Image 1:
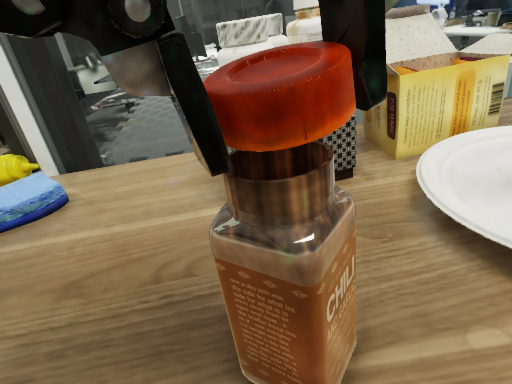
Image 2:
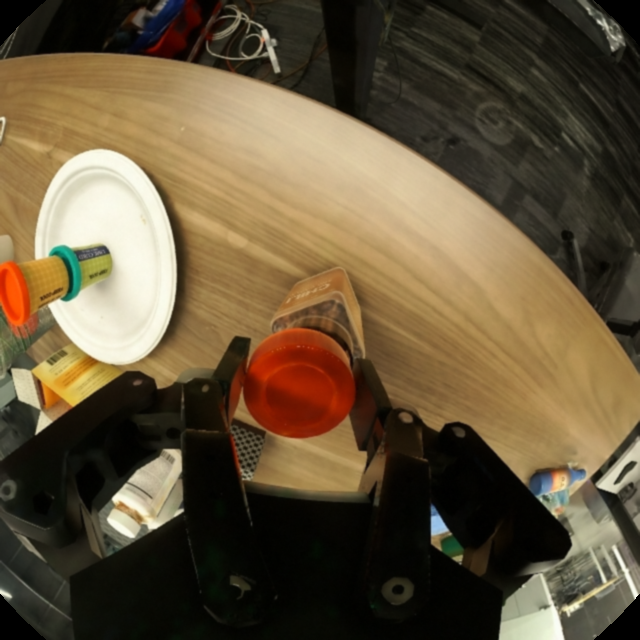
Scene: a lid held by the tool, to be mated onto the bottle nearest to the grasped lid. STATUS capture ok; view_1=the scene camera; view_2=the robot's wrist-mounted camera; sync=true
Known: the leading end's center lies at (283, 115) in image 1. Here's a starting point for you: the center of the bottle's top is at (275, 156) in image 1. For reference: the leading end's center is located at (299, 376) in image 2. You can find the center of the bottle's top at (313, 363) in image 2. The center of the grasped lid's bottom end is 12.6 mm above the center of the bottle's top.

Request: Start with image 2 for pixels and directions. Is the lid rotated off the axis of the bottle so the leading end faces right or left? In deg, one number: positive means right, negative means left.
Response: -8
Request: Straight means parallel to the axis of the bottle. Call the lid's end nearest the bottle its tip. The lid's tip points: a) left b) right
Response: a
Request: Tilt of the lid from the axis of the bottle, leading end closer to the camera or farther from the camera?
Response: Farther
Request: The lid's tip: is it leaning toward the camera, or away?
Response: away
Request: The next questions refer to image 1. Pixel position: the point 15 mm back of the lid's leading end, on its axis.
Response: (274, 68)
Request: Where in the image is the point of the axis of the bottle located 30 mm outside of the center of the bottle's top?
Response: (264, 60)
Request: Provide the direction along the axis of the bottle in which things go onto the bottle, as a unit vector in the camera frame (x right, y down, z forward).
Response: [0.14, 0.87, 0.46]
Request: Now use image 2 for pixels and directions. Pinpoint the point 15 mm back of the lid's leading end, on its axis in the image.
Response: (299, 395)
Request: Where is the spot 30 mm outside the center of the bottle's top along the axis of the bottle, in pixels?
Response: (304, 401)
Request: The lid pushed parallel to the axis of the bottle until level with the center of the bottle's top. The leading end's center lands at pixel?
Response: (303, 362)
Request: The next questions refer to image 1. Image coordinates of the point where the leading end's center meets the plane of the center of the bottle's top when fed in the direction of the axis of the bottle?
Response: (287, 152)
